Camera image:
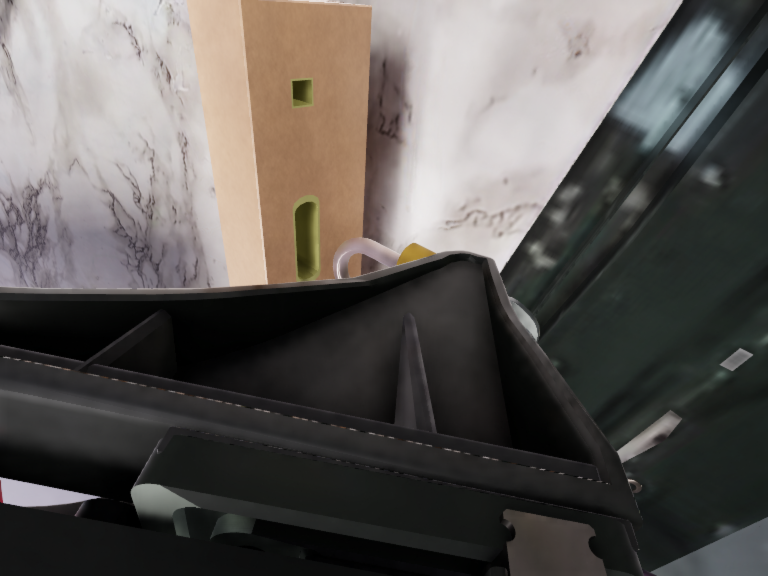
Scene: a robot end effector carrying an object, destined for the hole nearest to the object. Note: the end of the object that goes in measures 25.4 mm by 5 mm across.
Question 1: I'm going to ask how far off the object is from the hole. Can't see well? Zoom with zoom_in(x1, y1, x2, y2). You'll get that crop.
zoom_in(240, 160, 390, 310)
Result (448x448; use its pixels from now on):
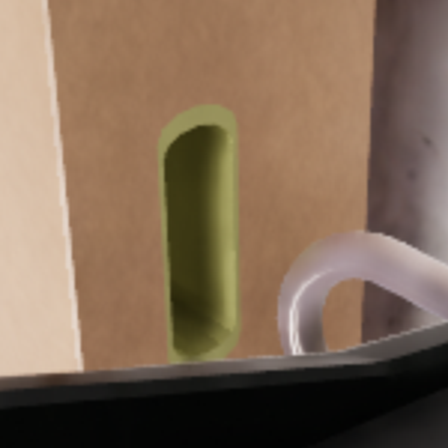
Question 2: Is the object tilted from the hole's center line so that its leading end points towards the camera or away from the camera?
Towards
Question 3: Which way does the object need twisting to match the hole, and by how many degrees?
Counterclockwise, 2°
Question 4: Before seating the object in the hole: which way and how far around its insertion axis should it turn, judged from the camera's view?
counterclockwise 2°
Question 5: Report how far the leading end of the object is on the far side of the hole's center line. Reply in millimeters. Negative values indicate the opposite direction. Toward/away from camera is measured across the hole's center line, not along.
0.0
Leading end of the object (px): [283, 292]
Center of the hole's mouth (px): [201, 245]
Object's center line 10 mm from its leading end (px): [355, 332]
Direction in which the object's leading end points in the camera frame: [-0.82, -0.46, 0.33]
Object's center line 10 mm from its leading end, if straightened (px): [343, 328]
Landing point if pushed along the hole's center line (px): [202, 244]
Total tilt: 15°
